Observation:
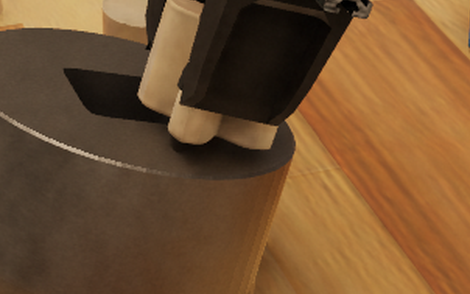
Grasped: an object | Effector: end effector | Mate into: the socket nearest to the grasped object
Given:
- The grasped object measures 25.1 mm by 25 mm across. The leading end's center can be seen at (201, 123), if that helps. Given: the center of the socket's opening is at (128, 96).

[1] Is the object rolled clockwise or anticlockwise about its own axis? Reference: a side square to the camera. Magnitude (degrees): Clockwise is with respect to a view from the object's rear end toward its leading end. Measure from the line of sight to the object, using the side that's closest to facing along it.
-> 33 deg anticlockwise
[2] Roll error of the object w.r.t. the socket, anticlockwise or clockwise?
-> anticlockwise
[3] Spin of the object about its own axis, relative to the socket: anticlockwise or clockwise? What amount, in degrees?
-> 8 deg anticlockwise
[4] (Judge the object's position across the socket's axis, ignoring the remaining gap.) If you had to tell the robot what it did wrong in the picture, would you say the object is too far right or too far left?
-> I'd say it's too far right.
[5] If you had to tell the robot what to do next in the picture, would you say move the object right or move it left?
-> I'd say move it left.
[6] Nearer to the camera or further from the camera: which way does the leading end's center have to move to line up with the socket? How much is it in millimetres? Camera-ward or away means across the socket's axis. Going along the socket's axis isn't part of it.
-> 9.6 mm further
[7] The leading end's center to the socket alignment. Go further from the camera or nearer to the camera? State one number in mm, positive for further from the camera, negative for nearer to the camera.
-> 9.6
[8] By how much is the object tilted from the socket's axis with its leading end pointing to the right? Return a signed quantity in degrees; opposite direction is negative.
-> -1
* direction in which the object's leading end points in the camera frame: [-0.28, 0.90, 0.32]
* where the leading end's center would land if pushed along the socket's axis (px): (199, 132)
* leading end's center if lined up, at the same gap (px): (131, 88)
